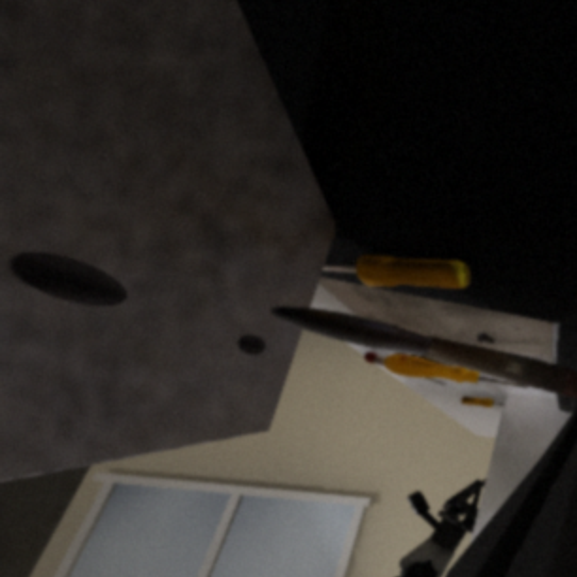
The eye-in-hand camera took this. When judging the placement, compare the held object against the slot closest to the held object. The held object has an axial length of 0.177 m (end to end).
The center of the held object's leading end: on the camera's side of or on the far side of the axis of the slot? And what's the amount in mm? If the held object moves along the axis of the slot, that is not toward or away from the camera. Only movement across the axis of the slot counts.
Far side, 2.7 mm
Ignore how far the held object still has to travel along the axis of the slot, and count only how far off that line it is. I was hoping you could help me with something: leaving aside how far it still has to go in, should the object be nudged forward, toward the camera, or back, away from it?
forward
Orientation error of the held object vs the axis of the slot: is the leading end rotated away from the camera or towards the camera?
Towards
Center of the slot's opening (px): (77, 282)
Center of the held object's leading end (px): (270, 310)
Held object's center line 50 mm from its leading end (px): (504, 369)
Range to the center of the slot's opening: 10.6 cm
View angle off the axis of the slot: 60°
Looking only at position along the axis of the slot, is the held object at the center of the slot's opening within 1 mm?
No
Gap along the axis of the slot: 23.2 mm
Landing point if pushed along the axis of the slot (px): (97, 265)
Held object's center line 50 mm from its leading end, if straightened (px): (513, 373)
